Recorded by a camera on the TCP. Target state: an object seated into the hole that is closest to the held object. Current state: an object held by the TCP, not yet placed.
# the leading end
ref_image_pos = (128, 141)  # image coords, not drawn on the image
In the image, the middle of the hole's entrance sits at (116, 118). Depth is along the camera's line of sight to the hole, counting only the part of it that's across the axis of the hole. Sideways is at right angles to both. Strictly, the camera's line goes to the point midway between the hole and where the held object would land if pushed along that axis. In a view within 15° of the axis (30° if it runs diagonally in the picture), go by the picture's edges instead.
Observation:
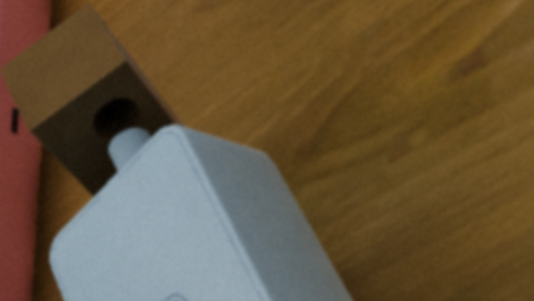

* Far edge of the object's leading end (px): (134, 152)
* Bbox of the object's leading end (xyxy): [107, 125, 148, 156]
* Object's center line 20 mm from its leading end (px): (163, 215)
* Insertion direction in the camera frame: [-0.35, -0.64, 0.68]
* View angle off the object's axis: 55°
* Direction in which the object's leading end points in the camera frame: [-0.35, -0.77, 0.53]
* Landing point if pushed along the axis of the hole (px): (123, 132)
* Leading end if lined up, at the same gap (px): (121, 127)

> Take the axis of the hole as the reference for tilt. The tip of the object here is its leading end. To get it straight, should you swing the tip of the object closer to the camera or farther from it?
farther

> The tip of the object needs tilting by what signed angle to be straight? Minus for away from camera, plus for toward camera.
-11°

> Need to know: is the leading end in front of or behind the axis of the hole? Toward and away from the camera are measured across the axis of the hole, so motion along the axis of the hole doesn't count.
Behind
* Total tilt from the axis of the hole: 11°
